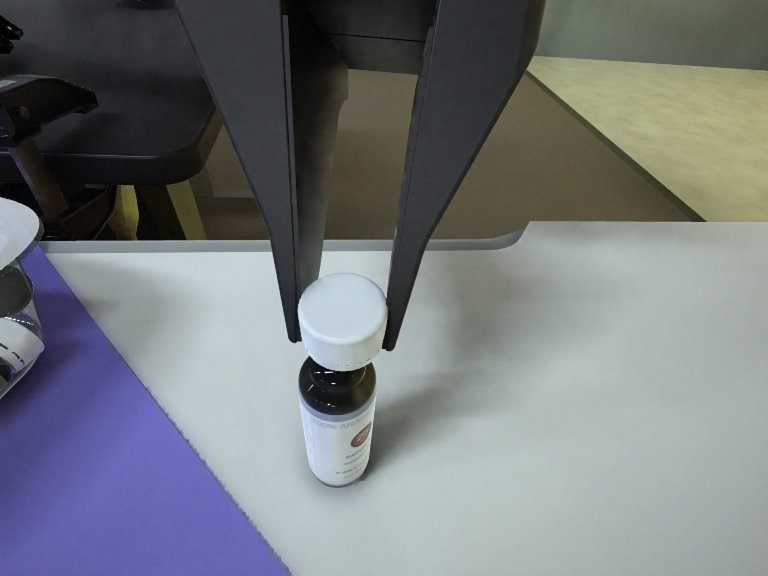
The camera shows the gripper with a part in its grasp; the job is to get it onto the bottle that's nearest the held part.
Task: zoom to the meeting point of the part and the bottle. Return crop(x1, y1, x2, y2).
crop(280, 260, 430, 410)
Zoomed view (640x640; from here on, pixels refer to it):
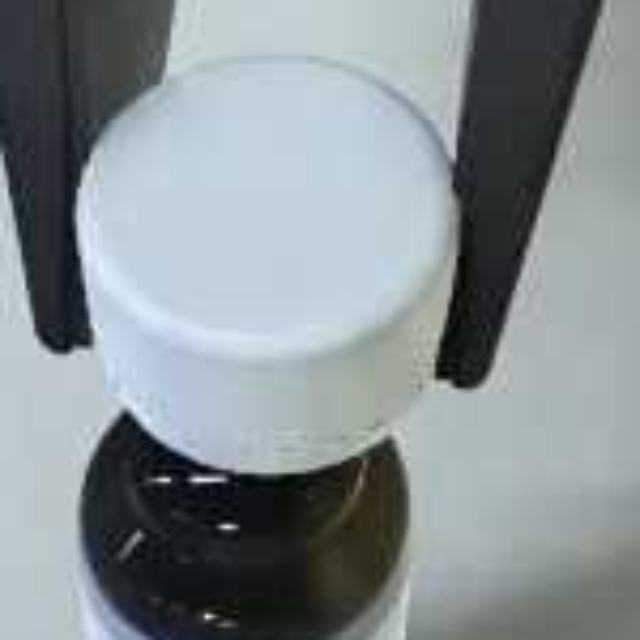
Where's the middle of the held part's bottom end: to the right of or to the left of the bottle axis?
right
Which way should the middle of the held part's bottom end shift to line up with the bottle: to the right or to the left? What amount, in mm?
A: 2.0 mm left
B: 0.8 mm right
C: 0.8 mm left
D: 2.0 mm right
A
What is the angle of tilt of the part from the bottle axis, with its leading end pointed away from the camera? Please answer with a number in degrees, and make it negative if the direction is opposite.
6
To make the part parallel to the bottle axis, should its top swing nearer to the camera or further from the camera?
further
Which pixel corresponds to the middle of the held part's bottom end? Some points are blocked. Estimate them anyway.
(276, 322)
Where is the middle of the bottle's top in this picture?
(245, 419)
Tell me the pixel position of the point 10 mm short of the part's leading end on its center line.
(270, 226)
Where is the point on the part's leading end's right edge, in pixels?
(448, 315)
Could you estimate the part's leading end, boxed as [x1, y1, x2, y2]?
[101, 185, 448, 478]
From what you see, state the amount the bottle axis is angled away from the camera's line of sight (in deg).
35°
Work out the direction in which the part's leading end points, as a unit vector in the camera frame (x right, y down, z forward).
[-0.05, 0.64, 0.77]
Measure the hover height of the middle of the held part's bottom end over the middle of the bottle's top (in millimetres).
10.8 mm
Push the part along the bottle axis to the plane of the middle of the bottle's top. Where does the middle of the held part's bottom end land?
(275, 424)
